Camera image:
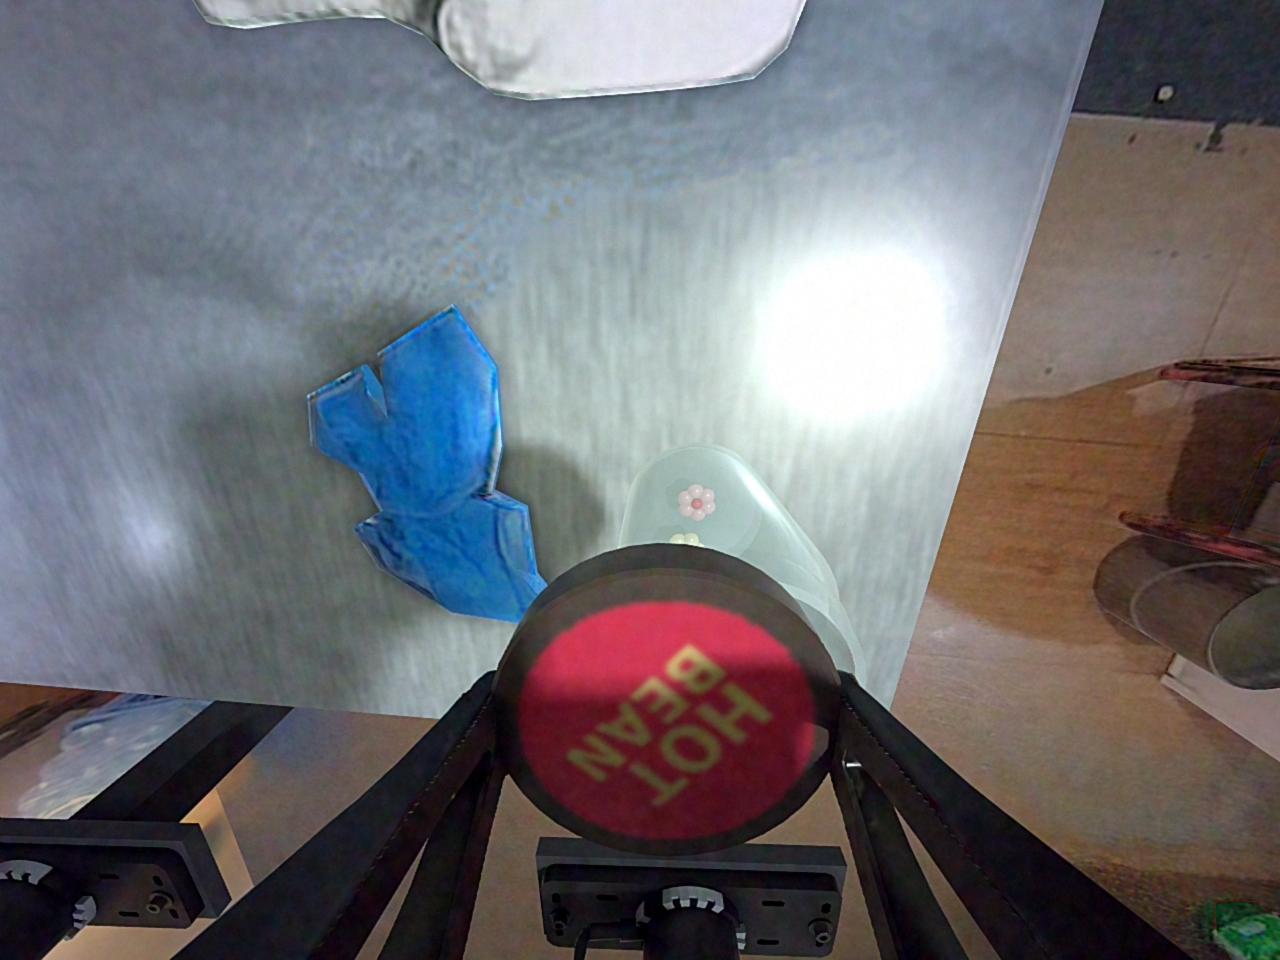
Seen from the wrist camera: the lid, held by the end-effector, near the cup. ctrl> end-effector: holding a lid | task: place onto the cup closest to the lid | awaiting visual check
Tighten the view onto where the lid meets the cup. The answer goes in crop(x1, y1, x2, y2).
crop(290, 220, 1030, 960)
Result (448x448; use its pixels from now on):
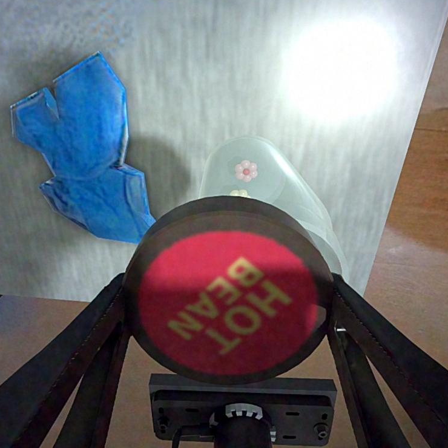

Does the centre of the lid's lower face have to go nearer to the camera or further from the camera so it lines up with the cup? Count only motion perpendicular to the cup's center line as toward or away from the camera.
further

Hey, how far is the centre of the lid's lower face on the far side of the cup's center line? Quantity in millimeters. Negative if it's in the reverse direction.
-8

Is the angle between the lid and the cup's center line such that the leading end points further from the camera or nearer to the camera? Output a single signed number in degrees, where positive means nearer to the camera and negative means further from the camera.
-1

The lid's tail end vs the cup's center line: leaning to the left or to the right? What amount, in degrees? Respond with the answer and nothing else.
right, 1°
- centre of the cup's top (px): (271, 283)
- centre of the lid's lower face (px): (226, 283)
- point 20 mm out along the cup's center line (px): (282, 330)
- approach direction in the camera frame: [0.04, -0.30, 0.95]
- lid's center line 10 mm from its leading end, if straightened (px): (226, 305)
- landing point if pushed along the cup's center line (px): (225, 272)
